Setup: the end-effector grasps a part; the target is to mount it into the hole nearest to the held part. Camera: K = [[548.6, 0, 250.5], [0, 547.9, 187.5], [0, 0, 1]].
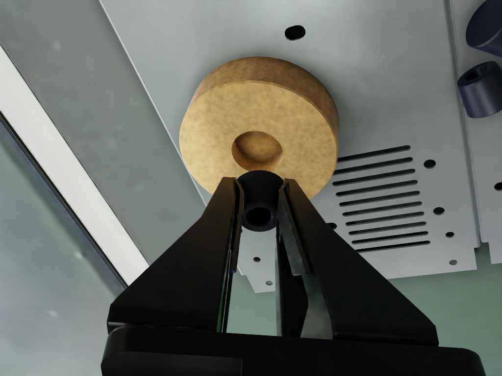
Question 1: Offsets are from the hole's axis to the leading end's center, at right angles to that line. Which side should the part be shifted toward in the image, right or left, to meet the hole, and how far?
Left, 4.0 mm
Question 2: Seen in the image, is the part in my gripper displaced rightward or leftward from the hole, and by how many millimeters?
Rightward, 4.0 mm
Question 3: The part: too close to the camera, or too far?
Too close
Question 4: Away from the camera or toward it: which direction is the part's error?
Toward the camera.
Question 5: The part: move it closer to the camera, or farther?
Farther
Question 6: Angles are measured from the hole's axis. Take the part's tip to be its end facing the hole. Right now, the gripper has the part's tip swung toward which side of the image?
Left
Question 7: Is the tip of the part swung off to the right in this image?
No.
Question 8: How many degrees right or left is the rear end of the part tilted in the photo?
7.1° right.
